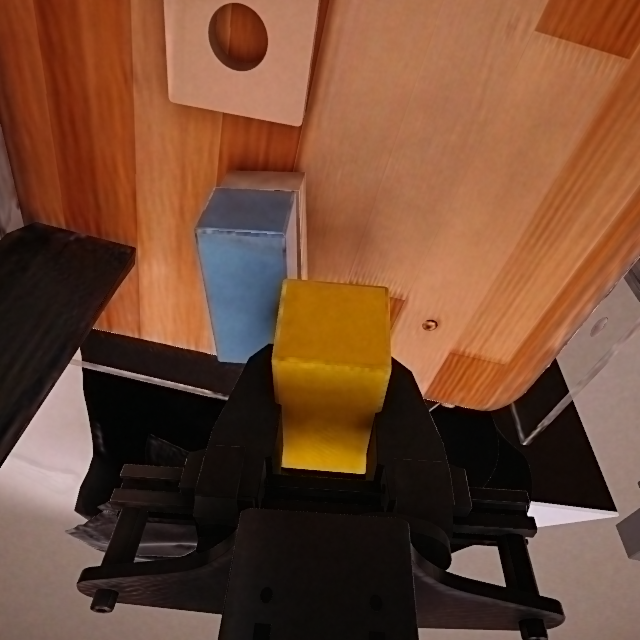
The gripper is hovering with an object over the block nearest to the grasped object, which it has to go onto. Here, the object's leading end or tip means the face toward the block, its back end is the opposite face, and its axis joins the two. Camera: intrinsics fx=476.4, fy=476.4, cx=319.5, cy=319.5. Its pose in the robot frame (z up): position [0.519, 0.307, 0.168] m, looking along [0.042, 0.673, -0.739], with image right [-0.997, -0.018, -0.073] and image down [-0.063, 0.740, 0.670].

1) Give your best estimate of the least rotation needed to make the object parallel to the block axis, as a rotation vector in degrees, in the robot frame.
[7, 0, 0]
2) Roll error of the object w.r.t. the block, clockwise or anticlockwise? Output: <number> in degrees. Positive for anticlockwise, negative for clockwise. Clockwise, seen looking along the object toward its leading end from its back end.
-1
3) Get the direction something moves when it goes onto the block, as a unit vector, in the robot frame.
[0.00, 0.00, -1.00]
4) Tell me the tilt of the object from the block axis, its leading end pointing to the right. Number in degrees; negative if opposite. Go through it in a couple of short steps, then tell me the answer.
Leading end at [331, 347]
20 mm back along its center line: [327, 401]
If it were straight, that would be at [327, 397]
The difference has a component of 1.5 px to the right
At about 3.43 px/mm, that's 1.5 / 3.43 = 0.4 mm
Its back end leans asin(0.4 / 20) = 1° that way, so its leading end points to the left
Final answer: -1
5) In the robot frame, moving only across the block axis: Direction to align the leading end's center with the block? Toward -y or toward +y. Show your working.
Move to the right ≈ -29.8 mm, along [-0.99, 0.16, 0.00]
Move away from the viewer ≈ 4.0 mm, along [0.16, 0.99, 0.00]
y: -29.8 × 0.16 + 4.0 × 0.99 = -0.8 mm
Final answer: -y
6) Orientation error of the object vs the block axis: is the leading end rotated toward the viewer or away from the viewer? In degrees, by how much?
6 degrees toward
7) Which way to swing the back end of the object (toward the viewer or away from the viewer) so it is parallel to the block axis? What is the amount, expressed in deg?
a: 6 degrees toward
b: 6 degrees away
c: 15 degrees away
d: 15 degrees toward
a
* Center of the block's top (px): [247, 306]
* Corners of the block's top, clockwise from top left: [191, 228], [286, 233], [290, 368], [216, 363]
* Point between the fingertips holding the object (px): [329, 375]
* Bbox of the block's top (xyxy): [191, 228, 290, 368]
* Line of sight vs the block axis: 43 degrees
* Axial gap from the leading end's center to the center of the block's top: 16.3 mm
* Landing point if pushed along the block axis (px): [333, 313]
